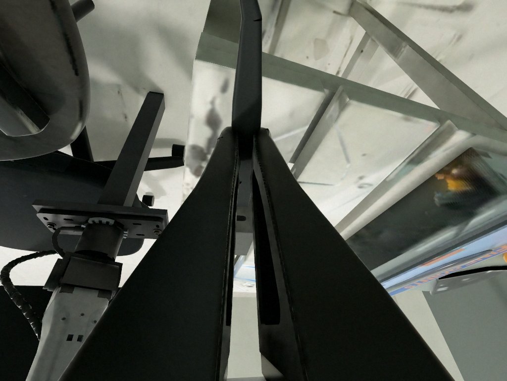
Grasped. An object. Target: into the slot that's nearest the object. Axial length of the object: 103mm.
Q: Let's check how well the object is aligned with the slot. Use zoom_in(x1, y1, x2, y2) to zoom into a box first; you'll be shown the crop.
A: zoom_in(190, 150, 290, 250)
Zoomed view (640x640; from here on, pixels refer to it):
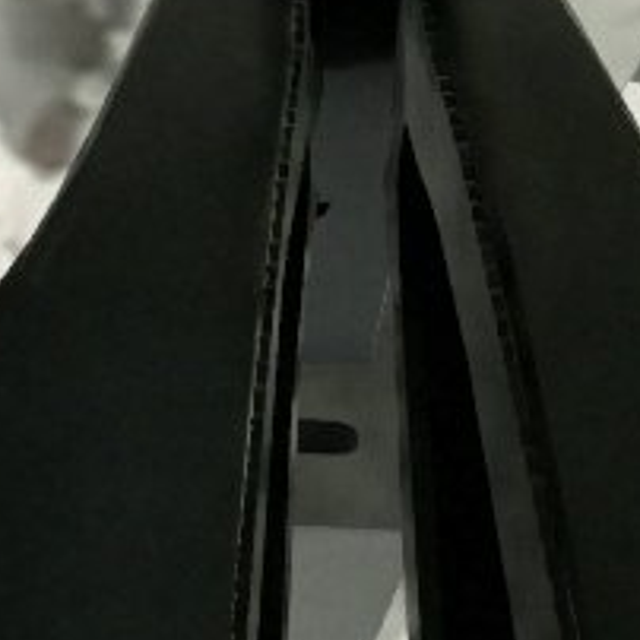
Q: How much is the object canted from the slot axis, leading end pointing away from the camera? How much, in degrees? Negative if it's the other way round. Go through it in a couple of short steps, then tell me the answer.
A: If it were straight, the object would be seen about 37° from end-on
It's seen about 27° from end-on
Its back end leans 37 - 27 = 10° towards the camera, so its leading end points away from the camera
Answer: 10
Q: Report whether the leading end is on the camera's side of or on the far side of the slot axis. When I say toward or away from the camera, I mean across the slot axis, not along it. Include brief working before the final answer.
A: Leading end at (330, 353), slot at (302, 435)
Gap along the axis ≈ 7.4 mm
Pushed straight in, it lands at (316, 402)
Its miss has a component of 36.2 px away from the camera
Scale that way ≈ 9.59 px/mm
Offset = 36.2 / 9.59 = 3.8 mm
Answer: far side
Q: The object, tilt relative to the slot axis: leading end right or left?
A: right
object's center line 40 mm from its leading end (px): (342, 58)
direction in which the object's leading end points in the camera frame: [-0.06, 0.51, 0.86]
